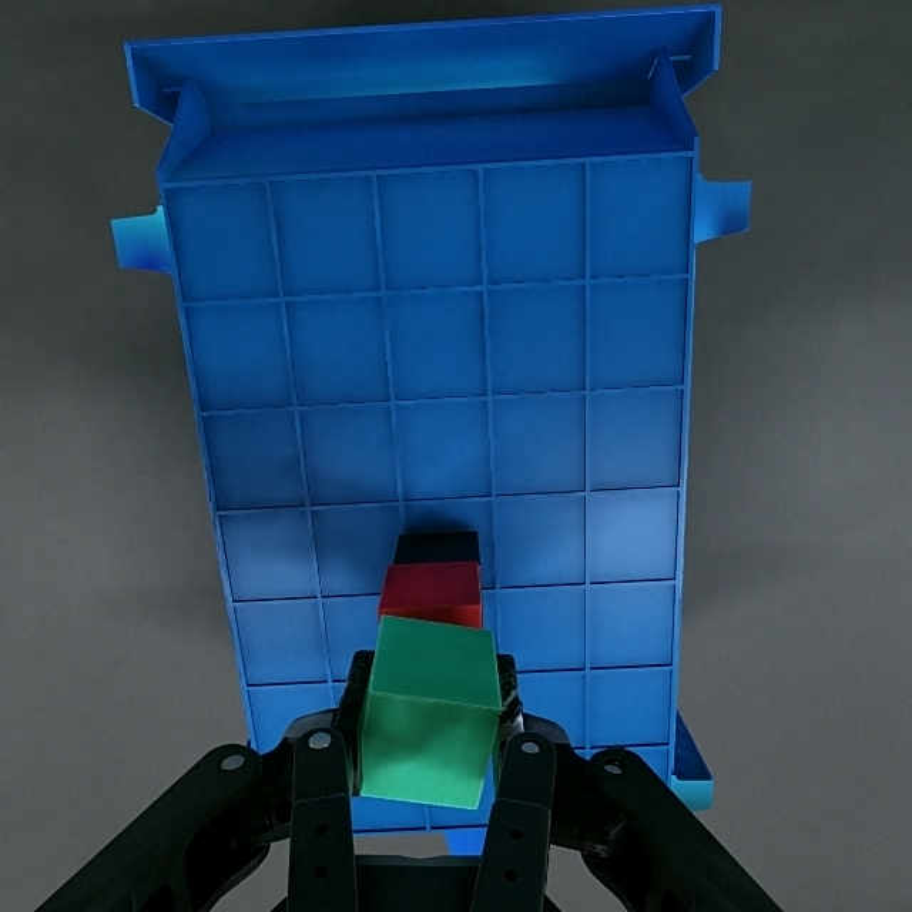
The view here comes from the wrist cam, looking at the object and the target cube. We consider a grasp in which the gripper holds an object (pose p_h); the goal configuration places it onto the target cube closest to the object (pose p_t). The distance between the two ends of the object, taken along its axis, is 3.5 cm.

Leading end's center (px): (428, 668)
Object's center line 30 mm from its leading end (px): (425, 739)
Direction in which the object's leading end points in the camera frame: [-0.01, -0.33, 0.94]
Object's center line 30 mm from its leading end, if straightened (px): (424, 733)
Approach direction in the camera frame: [0.00, -0.27, 0.96]
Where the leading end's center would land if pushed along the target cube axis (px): (430, 641)
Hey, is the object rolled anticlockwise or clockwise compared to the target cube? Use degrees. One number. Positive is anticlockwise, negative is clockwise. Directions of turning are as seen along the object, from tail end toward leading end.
-12.9
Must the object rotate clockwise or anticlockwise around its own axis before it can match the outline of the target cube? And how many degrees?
Anticlockwise, 12.9 deg
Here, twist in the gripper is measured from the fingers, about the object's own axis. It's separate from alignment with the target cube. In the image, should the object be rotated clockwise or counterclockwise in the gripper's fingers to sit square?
counterclockwise
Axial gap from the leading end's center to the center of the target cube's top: 1.53 cm
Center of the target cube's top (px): (432, 652)
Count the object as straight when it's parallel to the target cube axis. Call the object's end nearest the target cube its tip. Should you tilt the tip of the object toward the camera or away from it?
away
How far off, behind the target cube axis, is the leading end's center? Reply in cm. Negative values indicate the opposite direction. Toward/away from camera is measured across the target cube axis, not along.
-0.43
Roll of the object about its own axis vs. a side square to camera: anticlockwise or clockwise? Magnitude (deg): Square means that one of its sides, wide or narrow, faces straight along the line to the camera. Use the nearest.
Clockwise, 7.4 deg
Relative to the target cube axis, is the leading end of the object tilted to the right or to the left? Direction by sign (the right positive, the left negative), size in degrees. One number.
-1.0
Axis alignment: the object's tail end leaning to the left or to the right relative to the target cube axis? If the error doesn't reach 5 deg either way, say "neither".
neither
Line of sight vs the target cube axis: 32.8 deg
